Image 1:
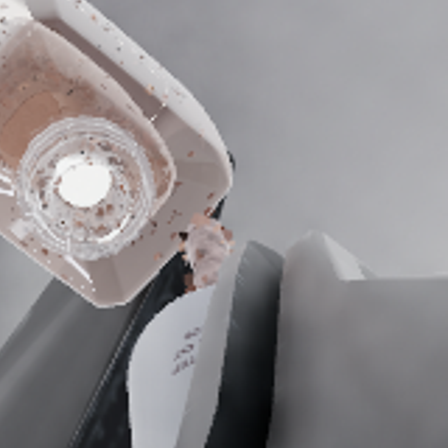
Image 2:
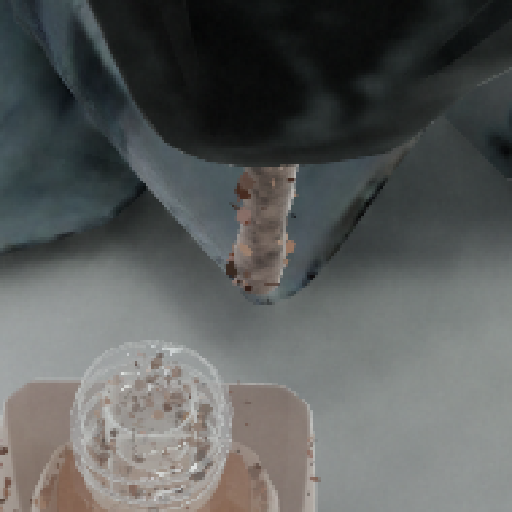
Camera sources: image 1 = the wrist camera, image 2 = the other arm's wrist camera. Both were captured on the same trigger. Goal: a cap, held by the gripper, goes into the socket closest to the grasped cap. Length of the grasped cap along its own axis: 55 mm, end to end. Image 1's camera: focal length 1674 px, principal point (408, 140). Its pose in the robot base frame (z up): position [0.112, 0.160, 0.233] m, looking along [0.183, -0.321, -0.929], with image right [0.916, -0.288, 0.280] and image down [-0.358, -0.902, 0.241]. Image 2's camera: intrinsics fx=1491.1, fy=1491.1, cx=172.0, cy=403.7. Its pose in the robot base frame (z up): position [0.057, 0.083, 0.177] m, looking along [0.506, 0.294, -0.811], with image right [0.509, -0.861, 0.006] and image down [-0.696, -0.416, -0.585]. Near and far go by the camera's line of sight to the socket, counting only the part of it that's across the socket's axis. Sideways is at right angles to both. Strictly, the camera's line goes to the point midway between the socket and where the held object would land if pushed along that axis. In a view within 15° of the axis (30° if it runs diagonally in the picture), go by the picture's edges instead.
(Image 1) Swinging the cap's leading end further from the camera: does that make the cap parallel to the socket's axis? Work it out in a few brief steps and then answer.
If it were straight, the cap would be seen about 20° from end-on
It's seen about 24° from end-on
Its tail end leans 24 - 20 = 4° further from the camera, so its leading end points nearer to the camera
Answer: yes

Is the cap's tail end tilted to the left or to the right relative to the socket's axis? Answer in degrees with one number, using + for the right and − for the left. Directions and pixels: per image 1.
-7

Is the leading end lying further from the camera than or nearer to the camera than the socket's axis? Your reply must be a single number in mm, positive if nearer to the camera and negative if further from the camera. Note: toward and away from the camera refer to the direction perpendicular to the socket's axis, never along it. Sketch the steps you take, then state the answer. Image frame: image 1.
Image 1: leading end at (202, 228), socket at (89, 200)
Image 2: leading end at (252, 278), socket at (150, 395)
Let g be the gap along the axis, d the offset away from image 1's camera, and s the offset to the right in image 1
s ≈ 7.6 mm
In image 1 it looks 5.5 mm out along the axis: 0.29 g + 0.95 d - 0.08 s = 5.5
In image 2 it looks 8.2 mm out along the axis: 0.59 g - 0.37 d + 0.72 s = 8.2
Solving: g = 7.3 mm, d = 4.2 mm
Answer: -4.2
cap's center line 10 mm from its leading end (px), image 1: (212, 279)
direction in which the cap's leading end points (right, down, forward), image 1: [-0.19, -0.36, 0.92]
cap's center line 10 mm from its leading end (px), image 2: (262, 195)
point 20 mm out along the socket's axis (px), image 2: (148, 203)
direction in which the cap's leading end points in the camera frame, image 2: [-0.01, 0.46, 0.89]
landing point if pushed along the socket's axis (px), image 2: (247, 341)
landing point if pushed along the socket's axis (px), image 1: (188, 204)
